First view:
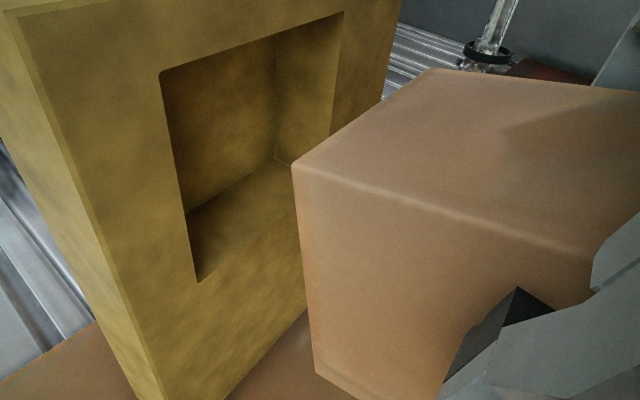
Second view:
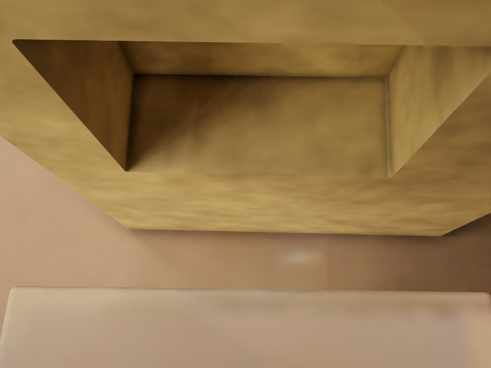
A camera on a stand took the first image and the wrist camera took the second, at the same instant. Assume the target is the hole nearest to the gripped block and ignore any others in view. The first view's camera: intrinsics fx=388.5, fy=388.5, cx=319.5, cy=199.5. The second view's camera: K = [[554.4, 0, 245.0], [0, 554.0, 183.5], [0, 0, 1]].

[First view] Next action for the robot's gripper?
Tilt the gripped block's rear end 9 deg down in the image and 7 deg away from the camera, pivoting on its leading end. Move the gripped block 3.3 mm up in the image and 2.2 mm towards the camera. Then slide it straight in.
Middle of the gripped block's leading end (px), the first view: (372, 215)
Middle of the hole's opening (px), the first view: (270, 148)
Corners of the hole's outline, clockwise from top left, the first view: (157, 72), (344, 10), (322, 183), (197, 284)
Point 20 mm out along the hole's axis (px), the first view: (328, 178)
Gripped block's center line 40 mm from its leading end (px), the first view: (547, 276)
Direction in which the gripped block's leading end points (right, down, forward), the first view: [-0.82, -0.28, 0.50]
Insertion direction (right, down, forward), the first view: [-0.81, -0.44, 0.39]
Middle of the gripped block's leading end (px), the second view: (250, 331)
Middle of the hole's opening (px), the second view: (258, 129)
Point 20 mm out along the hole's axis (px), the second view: (255, 241)
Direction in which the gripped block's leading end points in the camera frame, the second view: [0.02, -0.91, 0.42]
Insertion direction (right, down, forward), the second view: [0.03, -0.97, 0.24]
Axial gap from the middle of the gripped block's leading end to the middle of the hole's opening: 34.8 mm
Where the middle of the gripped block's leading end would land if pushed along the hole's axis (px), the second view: (255, 136)
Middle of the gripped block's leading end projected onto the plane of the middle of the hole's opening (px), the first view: (269, 160)

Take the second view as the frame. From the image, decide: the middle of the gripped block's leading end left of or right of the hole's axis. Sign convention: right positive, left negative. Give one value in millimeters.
-0.5
